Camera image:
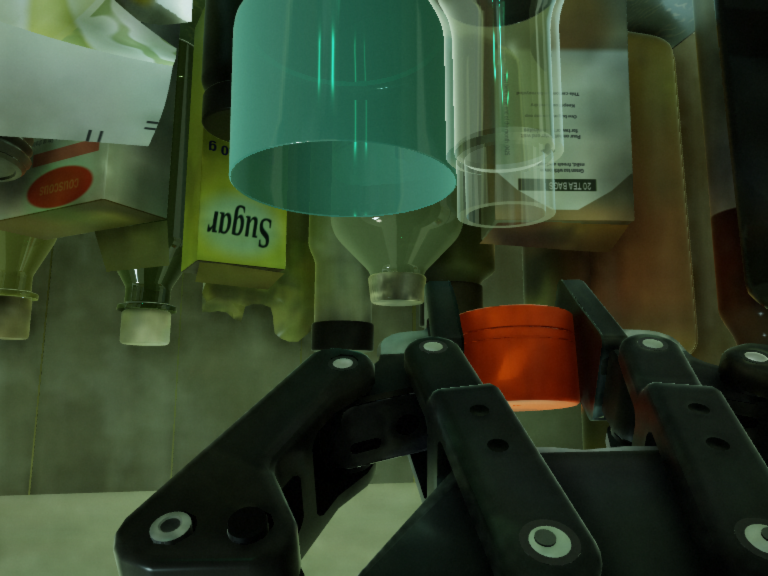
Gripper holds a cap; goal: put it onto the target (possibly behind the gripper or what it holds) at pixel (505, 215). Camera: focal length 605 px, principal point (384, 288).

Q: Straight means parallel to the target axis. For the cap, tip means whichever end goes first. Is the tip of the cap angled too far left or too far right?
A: Too far left
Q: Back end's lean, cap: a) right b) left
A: a
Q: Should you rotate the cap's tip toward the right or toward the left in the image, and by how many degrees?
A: Toward the right, 2.2°
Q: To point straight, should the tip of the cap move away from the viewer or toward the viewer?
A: toward
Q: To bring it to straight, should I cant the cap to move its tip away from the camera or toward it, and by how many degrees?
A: Tip toward the camera, 7.0°
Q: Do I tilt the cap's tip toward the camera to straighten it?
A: Yes.
